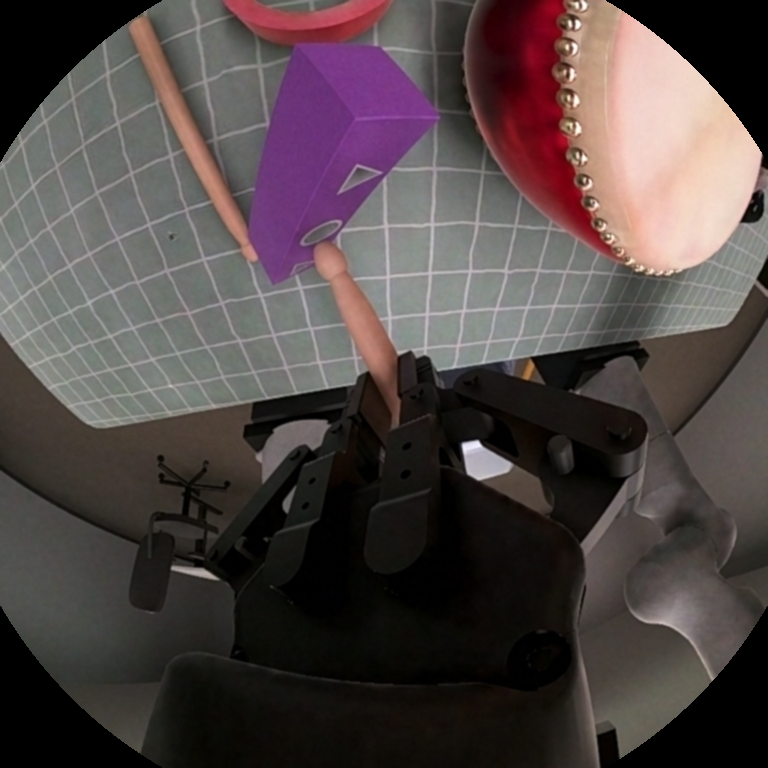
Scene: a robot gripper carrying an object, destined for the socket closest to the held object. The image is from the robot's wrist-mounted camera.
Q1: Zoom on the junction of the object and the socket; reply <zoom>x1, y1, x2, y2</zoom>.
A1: <zoom>270, 190, 410, 330</zoom>
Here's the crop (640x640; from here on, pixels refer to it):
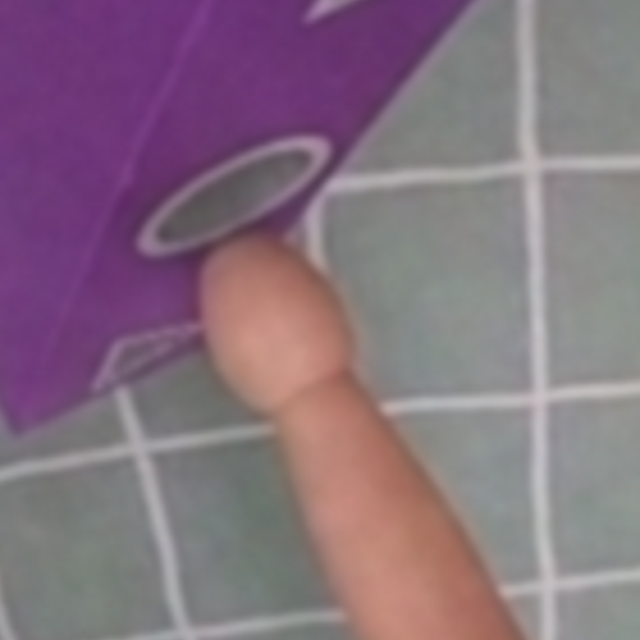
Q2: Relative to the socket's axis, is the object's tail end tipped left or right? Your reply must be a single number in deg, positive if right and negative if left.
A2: -1
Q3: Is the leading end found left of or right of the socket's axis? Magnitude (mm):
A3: left, 2.6 mm
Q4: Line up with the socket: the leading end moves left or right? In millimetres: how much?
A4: right, 2.6 mm
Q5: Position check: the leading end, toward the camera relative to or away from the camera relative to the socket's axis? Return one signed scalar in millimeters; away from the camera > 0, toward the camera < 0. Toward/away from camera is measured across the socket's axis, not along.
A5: -0.2
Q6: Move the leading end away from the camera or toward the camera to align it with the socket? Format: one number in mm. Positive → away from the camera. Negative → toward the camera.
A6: 0.2
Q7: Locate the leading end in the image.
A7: [230, 241]
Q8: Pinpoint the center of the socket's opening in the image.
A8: [234, 196]
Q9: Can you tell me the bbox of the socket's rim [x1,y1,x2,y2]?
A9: [156, 148, 312, 243]
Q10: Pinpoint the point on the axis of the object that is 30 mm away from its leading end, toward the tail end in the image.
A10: [361, 488]
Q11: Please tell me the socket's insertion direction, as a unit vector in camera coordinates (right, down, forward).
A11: [-0.47, -0.85, -0.23]
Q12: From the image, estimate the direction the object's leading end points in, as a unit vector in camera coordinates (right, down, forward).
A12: [-0.46, -0.88, -0.14]
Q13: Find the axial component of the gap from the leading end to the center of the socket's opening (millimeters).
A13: 4.3 mm
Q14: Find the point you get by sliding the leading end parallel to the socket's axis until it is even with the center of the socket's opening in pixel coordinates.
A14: [212, 208]
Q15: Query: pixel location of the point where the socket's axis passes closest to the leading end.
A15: [253, 230]
